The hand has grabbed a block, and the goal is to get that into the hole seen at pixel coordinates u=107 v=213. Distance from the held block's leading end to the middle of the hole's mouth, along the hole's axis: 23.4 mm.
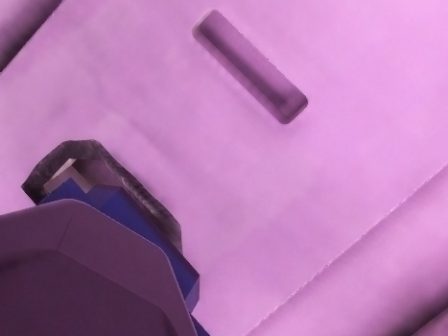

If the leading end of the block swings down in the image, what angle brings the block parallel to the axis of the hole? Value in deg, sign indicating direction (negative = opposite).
1

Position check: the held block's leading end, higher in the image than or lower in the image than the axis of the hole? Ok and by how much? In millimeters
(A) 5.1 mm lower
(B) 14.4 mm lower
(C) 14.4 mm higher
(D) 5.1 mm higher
D

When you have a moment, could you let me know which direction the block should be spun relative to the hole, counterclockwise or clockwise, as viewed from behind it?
Counterclockwise

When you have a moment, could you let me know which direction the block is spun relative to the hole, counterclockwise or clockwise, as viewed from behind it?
Clockwise

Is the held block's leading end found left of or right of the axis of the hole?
Right

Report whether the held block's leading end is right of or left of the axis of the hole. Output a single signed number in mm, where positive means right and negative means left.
11.5

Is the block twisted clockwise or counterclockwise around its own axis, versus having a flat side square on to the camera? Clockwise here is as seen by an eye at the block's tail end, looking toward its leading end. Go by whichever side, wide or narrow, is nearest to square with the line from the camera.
Clockwise
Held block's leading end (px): (136, 251)
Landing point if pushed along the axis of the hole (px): (189, 186)
